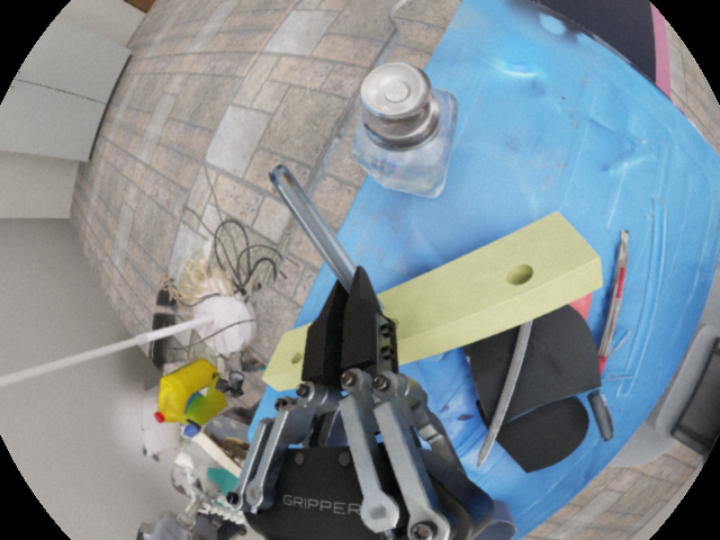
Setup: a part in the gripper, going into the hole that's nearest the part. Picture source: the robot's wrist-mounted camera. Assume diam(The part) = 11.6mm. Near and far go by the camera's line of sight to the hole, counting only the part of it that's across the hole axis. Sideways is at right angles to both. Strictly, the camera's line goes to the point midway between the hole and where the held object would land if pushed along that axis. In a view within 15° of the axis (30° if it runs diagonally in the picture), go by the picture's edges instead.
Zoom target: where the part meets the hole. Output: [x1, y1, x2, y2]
[300, 240, 430, 370]
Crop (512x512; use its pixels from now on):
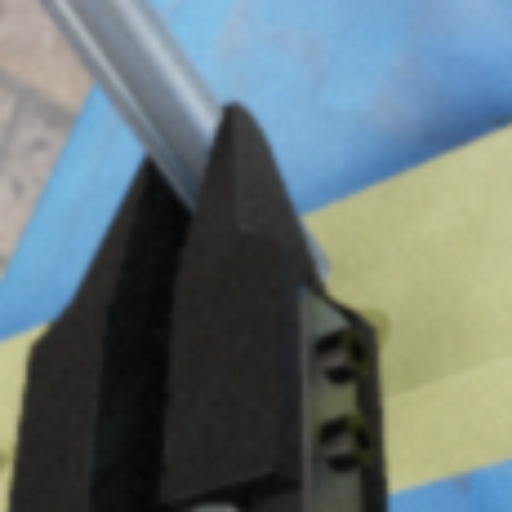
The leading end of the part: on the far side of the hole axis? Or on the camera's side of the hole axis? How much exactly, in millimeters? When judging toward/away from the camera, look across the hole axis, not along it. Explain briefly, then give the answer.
Leading end at (295, 285), hole at (347, 345)
Gap along the axis ≈ 10.5 mm
Pushed straight in, it lands at (336, 332)
Its miss has a component of 16.9 px away from the camera
Scale that way ≈ 4.06 px/mm
Offset = 16.9 / 4.06 = 4.2 mm
=> 4.2 mm to the far side
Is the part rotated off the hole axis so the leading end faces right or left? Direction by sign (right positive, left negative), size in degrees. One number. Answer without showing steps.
-5
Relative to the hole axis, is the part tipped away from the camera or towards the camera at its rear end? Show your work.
If it were straight, the part would be seen about 59° from end-on
It's seen about 66° from end-on
Its rear end leans 66 - 59 = 7° away from the camera, so its leading end points towards the camera
=> Away
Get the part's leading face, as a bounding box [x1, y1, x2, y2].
[259, 257, 331, 313]
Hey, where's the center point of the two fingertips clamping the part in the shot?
(205, 117)
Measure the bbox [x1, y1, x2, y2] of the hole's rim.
[305, 307, 390, 384]
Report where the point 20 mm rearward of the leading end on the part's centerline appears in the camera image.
(214, 171)
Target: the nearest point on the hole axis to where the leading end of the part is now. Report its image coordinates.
(305, 297)
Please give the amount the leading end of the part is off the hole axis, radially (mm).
4.2
